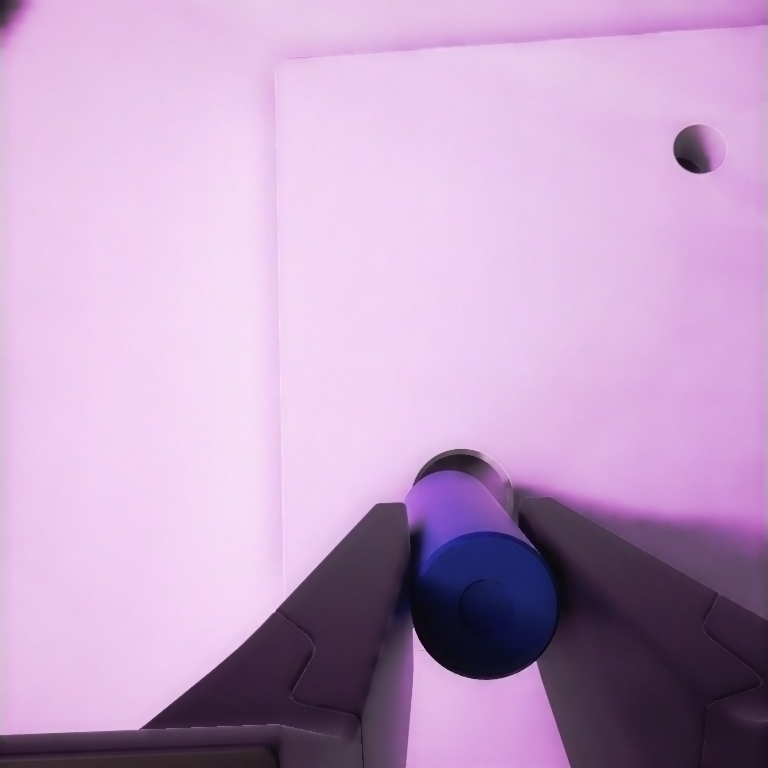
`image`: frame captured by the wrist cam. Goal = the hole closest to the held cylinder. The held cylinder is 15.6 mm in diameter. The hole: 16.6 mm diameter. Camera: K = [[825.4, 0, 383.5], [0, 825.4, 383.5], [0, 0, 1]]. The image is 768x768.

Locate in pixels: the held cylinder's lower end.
[448, 517]
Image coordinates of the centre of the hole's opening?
[462, 499]
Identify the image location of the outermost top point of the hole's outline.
[461, 448]
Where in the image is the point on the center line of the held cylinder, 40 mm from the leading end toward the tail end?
[476, 583]
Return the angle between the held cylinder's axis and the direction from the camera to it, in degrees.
12 degrees
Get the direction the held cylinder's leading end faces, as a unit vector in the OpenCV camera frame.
[0.00, -0.03, 1.00]
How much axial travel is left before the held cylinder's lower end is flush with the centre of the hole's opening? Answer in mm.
Hard to tell from nearly end-on: about 0 to 9 mm. A side view would help.
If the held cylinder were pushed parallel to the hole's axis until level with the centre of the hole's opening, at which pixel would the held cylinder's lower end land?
[448, 517]
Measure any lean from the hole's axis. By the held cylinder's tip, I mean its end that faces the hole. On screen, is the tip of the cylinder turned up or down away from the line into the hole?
up
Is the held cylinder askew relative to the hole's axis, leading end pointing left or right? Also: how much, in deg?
left, 4 degrees
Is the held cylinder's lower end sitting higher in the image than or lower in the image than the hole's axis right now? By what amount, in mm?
lower, 2.9 mm
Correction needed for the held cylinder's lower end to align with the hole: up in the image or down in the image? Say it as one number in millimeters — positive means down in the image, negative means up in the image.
-2.9
